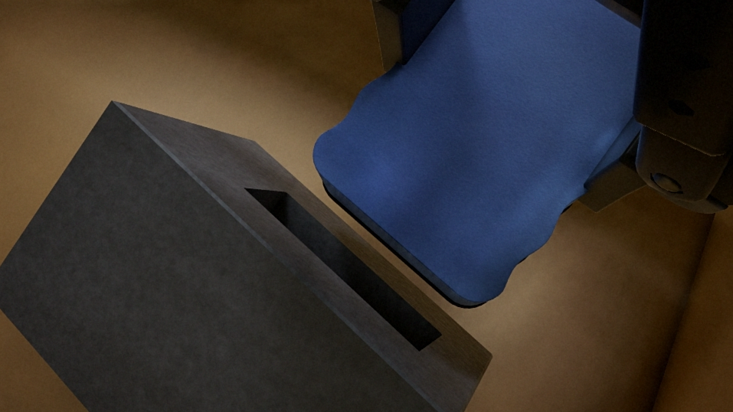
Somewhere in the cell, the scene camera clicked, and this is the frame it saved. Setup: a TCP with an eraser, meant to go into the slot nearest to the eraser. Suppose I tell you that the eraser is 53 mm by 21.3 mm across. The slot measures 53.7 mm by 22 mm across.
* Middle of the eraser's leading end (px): (387, 243)
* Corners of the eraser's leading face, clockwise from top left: (306, 166), (470, 310), (460, 312), (320, 189)
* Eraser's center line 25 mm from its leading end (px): (458, 164)
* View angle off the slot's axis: 74°
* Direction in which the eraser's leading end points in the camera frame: [-0.66, 0.74, -0.12]
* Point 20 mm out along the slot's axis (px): (399, 195)
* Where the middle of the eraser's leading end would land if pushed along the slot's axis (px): (361, 275)
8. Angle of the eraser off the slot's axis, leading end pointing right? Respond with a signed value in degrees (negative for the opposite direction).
-3
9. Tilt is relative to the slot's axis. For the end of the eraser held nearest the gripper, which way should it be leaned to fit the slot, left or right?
left
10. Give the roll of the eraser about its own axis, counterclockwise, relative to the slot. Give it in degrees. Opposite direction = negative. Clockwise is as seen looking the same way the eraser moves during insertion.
5
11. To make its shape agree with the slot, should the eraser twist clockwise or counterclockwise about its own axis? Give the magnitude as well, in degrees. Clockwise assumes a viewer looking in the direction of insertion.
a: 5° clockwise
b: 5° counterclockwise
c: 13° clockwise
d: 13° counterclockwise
a
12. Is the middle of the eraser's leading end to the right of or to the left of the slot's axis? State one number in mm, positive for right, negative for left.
4.7
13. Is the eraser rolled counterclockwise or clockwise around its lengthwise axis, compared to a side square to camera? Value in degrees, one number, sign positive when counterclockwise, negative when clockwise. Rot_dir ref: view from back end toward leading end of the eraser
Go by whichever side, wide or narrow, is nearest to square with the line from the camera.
-7
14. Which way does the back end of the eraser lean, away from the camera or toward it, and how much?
Away from the camera, 17 degrees.
